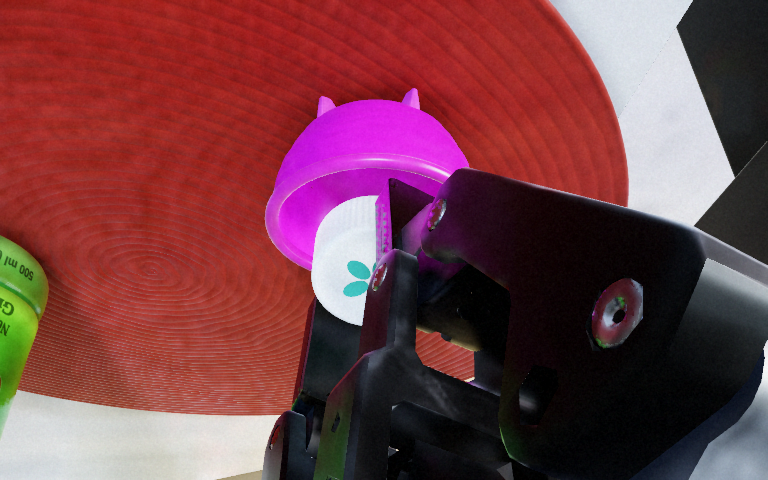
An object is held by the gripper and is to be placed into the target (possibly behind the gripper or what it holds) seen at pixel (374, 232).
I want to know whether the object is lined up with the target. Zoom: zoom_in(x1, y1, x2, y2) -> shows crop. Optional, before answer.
zoom_in(110, 0, 560, 450)
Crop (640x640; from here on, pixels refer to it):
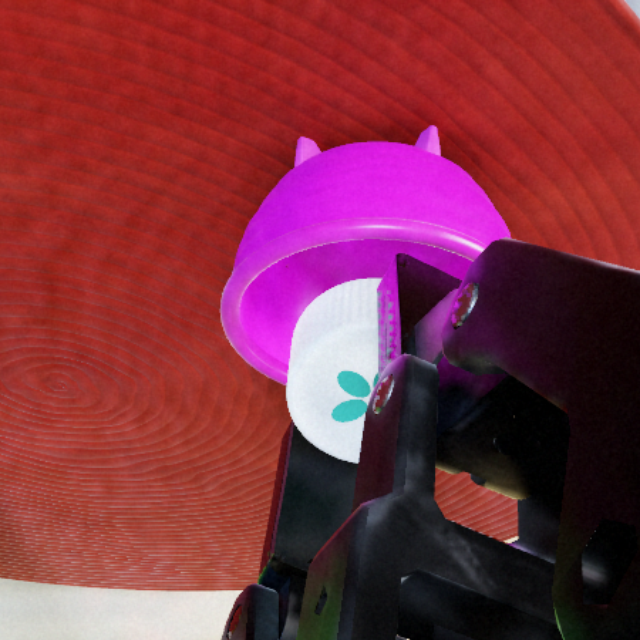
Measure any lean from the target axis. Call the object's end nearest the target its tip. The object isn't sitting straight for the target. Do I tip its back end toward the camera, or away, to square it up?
Away
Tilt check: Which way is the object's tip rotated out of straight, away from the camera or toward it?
The tip is rotated 24° away from the camera.
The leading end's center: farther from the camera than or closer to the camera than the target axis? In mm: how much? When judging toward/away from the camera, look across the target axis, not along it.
closer, 6.3 mm
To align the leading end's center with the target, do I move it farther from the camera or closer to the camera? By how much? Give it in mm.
farther, 6.3 mm
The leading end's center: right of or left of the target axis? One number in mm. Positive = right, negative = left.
-0.5
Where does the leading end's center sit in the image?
(374, 347)
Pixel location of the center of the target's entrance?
(376, 330)
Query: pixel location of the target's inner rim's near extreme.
(378, 240)
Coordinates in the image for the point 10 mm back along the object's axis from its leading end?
(374, 379)
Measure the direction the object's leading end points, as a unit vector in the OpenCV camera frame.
[-0.02, -0.54, 0.84]
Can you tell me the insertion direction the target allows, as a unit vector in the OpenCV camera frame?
[0.00, -0.84, 0.55]
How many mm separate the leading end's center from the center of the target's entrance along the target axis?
8.0 mm
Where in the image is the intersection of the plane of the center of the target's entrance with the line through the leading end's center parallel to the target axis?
(374, 311)
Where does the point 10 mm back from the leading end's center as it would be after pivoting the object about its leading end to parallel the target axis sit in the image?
(373, 395)
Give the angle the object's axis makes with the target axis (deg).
24 deg
